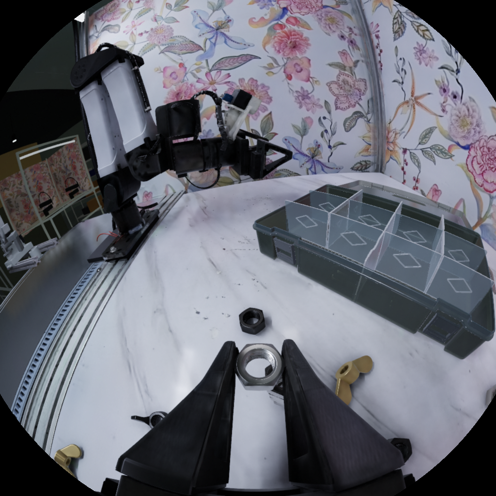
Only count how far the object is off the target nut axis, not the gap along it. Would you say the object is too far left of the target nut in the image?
Yes

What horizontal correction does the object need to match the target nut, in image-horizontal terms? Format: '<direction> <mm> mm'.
right 14 mm

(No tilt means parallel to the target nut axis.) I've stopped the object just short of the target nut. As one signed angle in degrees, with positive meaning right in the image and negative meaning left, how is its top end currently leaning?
7°

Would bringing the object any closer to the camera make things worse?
No
